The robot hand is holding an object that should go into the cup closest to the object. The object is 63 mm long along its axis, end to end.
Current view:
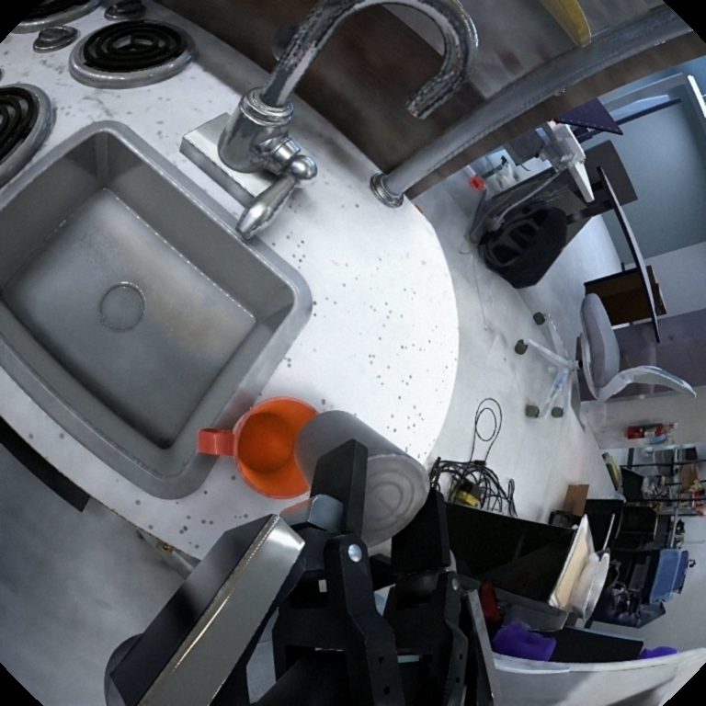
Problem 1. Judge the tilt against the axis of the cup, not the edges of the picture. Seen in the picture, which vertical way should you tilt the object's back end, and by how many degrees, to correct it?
Up, 18°
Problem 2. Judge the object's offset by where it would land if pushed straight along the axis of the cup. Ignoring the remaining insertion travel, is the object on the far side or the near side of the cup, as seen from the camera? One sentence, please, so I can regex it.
It is on the far side.
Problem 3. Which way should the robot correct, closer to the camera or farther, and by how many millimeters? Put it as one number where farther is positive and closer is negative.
-20.7 mm
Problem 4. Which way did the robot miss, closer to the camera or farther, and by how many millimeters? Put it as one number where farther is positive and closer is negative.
+20.7 mm
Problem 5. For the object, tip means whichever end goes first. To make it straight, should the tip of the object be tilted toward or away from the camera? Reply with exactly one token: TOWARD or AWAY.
TOWARD
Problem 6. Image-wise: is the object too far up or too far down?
Too far up
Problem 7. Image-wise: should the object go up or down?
Down
